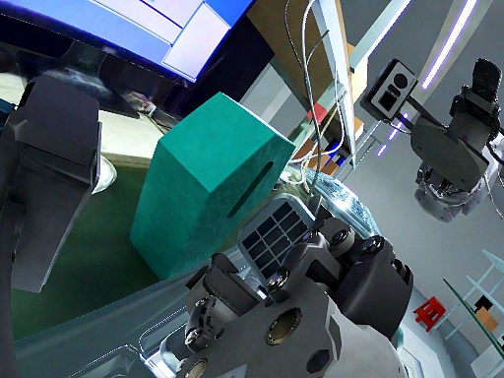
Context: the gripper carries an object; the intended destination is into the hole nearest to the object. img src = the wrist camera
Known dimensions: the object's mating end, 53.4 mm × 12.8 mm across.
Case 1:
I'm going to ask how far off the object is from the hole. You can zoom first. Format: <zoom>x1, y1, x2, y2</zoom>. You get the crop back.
<zoom>170, 140, 310, 280</zoom>
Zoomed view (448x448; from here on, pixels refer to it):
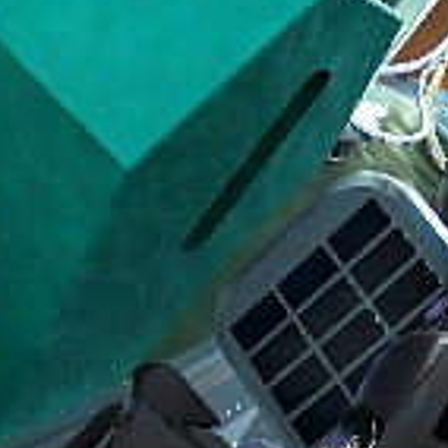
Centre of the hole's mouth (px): (253, 165)
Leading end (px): (288, 233)
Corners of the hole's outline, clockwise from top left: (316, 67), (336, 72), (199, 250), (171, 256)
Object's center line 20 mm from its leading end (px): (340, 306)
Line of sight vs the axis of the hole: 73 degrees
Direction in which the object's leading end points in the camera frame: [-0.52, -0.71, 0.48]
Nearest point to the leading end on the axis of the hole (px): (309, 217)
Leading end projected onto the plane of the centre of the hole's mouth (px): (230, 180)
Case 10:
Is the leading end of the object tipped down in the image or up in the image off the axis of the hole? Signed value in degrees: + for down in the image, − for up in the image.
-10
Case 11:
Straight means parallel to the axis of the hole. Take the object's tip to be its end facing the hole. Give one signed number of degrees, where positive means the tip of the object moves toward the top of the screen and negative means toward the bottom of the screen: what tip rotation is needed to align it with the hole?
-10
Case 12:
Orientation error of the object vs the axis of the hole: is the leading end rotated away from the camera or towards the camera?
Away
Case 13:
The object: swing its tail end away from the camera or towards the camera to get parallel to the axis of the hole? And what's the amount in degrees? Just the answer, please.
12 degrees away
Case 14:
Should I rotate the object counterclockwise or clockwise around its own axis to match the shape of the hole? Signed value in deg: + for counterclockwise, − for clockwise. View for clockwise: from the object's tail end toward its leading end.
3
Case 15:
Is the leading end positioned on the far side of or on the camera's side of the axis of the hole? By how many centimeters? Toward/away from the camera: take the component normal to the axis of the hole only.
Unclear from this view: probably between 0.7 cm to the camera's side and 0.4 cm to the far side. A closer look or another angle would help.
